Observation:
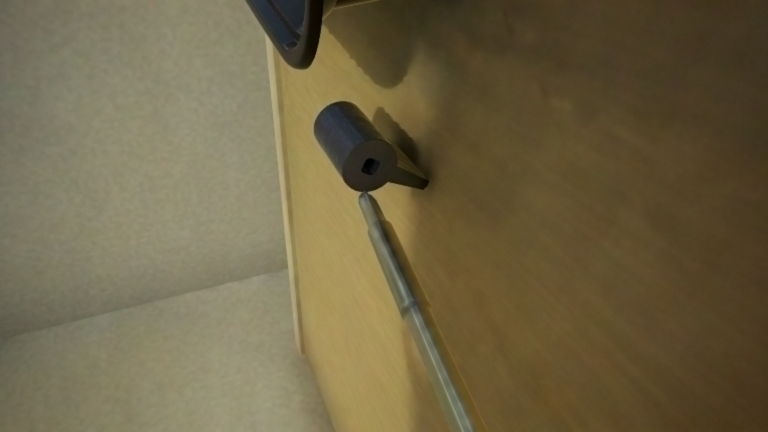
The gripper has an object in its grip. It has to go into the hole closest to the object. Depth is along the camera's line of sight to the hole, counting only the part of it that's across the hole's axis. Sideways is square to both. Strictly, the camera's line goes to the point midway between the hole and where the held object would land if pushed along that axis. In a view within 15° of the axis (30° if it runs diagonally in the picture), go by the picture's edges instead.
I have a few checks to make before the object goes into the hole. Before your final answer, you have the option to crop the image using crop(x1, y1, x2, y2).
crop(270, 130, 400, 260)
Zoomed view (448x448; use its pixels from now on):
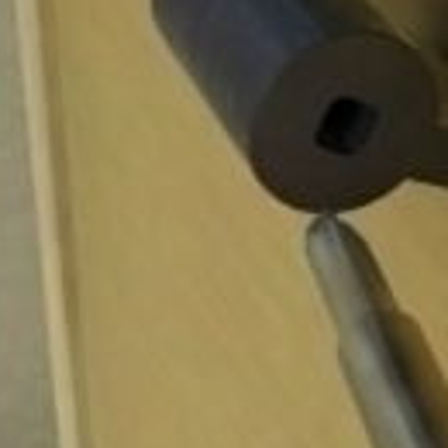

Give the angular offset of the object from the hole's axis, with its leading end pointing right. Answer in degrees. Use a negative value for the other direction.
6

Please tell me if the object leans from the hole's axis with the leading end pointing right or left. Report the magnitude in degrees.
right, 6°
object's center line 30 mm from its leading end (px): (404, 402)

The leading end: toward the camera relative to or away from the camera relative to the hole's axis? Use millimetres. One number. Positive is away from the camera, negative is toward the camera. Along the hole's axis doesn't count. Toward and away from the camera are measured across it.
1.6

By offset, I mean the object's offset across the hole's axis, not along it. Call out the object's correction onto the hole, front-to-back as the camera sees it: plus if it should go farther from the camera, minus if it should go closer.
-1.6 mm
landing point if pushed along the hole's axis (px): (296, 180)

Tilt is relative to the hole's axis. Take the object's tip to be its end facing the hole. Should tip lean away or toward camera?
toward

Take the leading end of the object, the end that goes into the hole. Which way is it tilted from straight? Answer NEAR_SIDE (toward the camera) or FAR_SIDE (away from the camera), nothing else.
FAR_SIDE
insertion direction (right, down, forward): [-0.39, -0.55, 0.74]

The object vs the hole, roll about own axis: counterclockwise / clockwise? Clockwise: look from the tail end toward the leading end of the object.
clockwise

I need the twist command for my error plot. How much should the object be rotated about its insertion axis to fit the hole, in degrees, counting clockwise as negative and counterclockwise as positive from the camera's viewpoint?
14°
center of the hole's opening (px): (347, 126)
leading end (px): (322, 216)
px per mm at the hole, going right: 10.4
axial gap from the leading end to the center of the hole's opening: 6.7 mm
